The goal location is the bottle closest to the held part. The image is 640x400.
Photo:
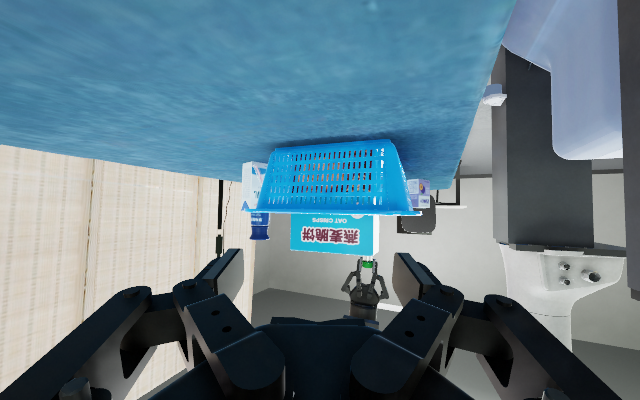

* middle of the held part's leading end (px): [367, 261]
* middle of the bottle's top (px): [367, 260]
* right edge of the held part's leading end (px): [373, 261]
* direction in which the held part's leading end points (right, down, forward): [0.06, -1.00, -0.05]
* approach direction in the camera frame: [0.02, -1.00, 0.05]
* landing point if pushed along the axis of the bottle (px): [367, 260]
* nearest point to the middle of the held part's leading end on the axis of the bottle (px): [367, 261]
